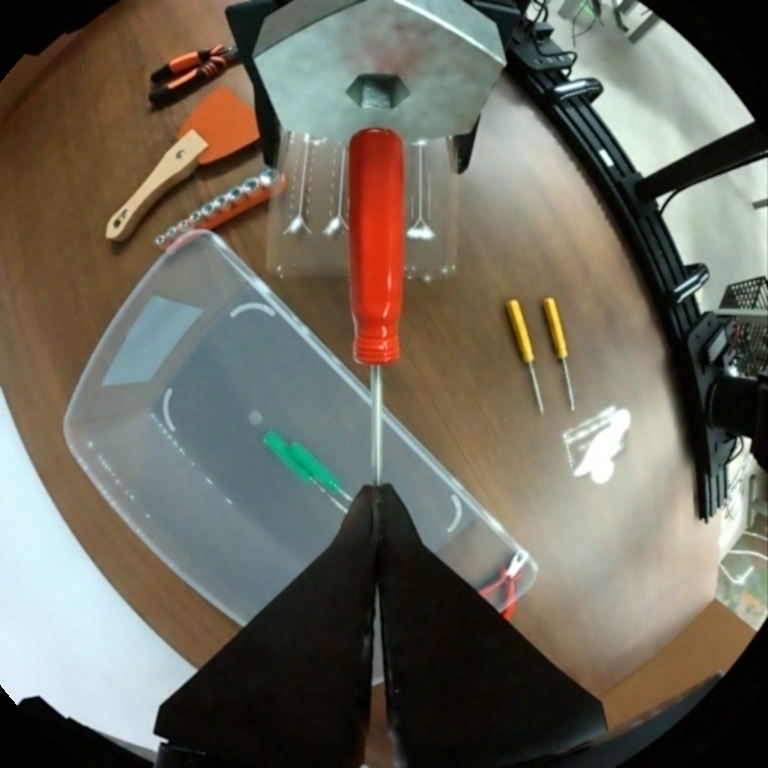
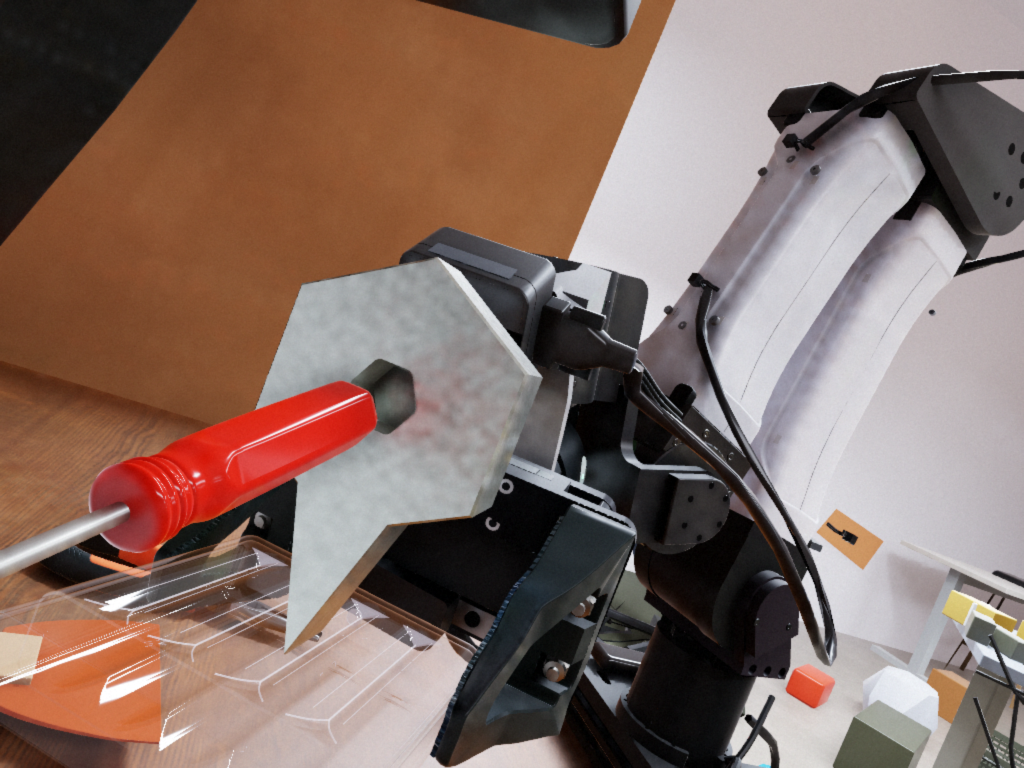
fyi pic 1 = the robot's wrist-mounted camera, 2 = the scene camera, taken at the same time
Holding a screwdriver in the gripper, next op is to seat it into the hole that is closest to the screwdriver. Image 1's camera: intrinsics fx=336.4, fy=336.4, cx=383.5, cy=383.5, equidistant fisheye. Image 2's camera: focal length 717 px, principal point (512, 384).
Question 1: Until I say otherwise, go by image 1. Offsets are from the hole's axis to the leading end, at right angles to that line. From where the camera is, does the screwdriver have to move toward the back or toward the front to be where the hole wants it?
front
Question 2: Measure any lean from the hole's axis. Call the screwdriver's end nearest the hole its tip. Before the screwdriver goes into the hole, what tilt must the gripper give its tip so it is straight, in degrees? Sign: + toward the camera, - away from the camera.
-13°
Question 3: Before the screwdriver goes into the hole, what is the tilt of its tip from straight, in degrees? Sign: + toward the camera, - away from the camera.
+13°
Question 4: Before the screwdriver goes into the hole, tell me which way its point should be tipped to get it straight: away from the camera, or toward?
Away
